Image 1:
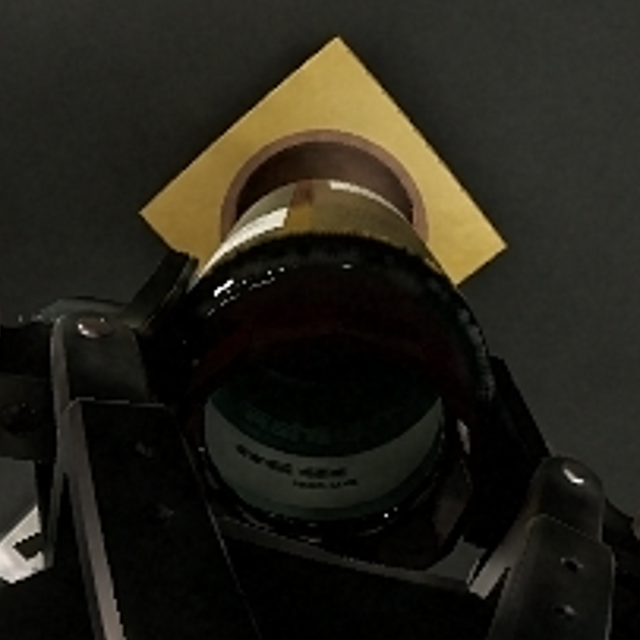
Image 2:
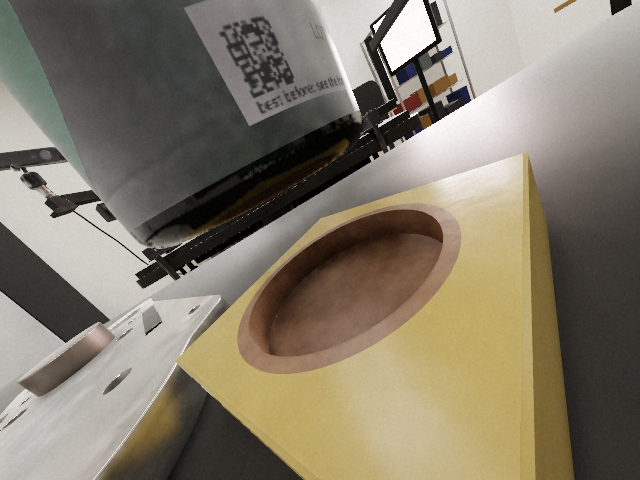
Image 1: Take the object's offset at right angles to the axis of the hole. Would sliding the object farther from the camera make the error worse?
Yes
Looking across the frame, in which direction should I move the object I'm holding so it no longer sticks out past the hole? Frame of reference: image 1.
To the left.
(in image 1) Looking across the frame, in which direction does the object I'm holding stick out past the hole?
To the right.
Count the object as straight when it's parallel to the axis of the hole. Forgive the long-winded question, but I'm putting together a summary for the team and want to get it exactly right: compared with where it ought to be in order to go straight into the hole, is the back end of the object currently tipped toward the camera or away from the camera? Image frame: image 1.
Toward
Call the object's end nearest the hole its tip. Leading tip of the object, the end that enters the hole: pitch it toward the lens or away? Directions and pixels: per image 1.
Toward the lens
